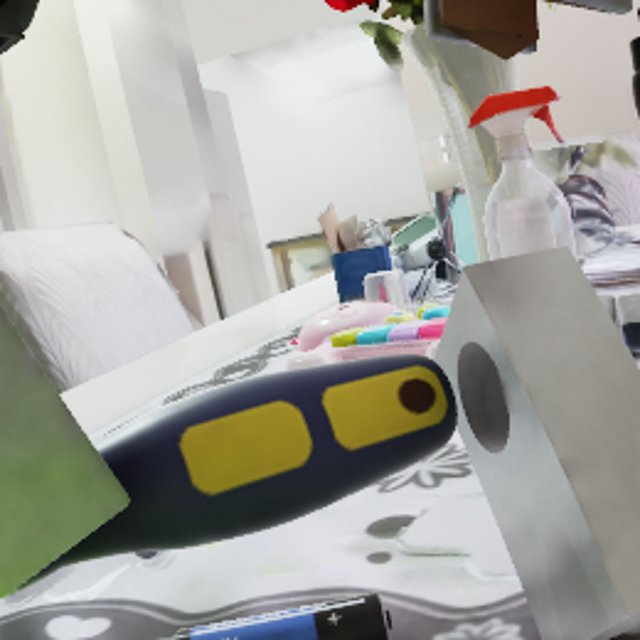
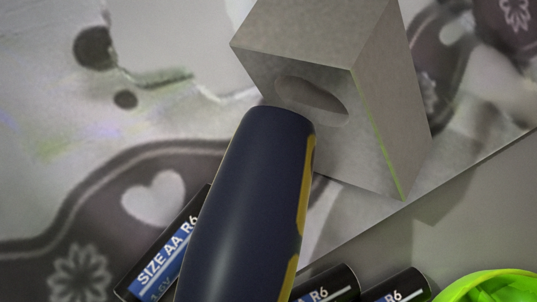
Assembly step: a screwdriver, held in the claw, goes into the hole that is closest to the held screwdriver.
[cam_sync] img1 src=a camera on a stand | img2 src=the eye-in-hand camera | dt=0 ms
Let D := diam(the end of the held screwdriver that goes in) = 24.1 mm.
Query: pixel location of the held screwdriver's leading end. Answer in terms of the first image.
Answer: (434,398)
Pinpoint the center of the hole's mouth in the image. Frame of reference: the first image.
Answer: (482,397)
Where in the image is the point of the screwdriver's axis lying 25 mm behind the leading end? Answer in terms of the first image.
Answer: (336,429)
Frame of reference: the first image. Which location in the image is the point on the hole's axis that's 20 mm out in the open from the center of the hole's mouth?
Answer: (397,420)
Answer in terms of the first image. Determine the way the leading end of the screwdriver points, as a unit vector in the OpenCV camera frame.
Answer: [0.91, -0.27, 0.32]
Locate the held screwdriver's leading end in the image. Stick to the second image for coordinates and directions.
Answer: (282,116)
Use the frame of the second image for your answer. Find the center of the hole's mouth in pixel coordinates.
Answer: (311,102)
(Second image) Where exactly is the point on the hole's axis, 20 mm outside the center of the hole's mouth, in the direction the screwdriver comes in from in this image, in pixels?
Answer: (278,158)
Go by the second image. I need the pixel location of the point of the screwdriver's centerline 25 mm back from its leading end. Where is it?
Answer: (259,198)
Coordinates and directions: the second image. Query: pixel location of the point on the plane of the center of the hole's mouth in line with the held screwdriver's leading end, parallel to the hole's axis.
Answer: (297,91)
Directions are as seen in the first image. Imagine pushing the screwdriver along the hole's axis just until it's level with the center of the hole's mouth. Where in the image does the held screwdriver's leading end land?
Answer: (471,389)
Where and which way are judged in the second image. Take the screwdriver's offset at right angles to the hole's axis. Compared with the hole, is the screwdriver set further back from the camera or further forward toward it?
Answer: Further forward
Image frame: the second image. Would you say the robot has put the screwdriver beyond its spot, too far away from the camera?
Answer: No
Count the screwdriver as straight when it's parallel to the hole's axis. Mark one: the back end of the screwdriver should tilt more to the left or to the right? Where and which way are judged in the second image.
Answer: left
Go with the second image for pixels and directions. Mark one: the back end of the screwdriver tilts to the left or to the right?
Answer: right
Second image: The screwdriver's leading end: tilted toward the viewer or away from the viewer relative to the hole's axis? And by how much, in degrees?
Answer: 0.2° toward
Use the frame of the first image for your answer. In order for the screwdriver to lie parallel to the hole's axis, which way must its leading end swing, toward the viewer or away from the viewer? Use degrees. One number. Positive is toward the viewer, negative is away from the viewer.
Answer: 13.3
